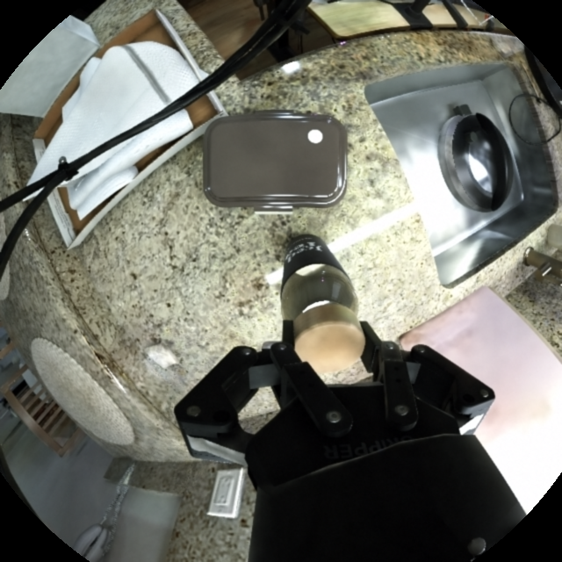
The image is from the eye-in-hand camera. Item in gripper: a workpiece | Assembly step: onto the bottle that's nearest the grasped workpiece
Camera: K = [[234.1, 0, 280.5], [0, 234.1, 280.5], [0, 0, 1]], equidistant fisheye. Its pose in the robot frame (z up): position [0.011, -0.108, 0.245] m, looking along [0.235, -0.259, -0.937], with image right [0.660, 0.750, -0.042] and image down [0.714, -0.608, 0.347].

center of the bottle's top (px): x=324, y=326
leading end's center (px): x=325, y=330
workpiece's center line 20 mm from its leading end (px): x=328, y=350
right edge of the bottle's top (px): x=351, y=319
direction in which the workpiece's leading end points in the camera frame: [0.03, -0.49, 0.87]
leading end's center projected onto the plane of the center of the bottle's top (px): x=324, y=326

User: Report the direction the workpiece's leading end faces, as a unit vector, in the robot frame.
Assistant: [-0.13, 0.09, -0.99]

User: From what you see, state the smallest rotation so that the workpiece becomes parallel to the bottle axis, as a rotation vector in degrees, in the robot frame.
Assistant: [-5, -7, 0]

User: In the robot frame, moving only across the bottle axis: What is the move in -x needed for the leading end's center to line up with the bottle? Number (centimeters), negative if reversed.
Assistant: 0.04

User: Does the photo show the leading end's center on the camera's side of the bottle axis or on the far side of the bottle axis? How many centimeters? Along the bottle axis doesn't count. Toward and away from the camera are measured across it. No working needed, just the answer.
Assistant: far side, 0.05 cm

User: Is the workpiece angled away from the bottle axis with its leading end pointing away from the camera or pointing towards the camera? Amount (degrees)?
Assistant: towards, 9°
